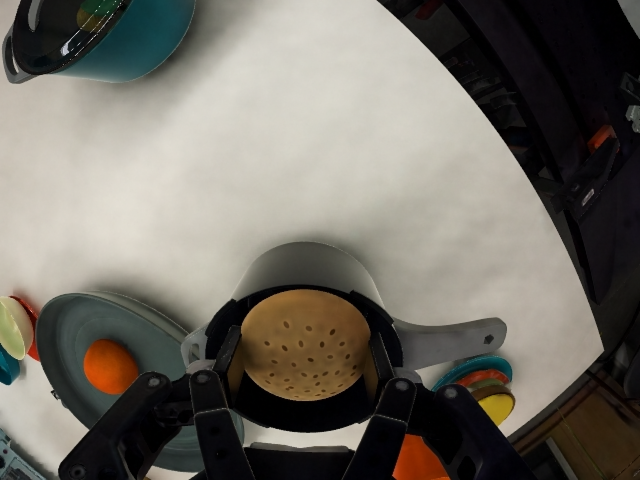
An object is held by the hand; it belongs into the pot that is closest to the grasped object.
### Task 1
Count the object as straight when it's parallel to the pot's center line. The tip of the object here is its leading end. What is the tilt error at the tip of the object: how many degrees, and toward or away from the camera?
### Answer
5° toward the camera
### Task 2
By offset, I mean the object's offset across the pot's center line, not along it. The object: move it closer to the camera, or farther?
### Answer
Farther
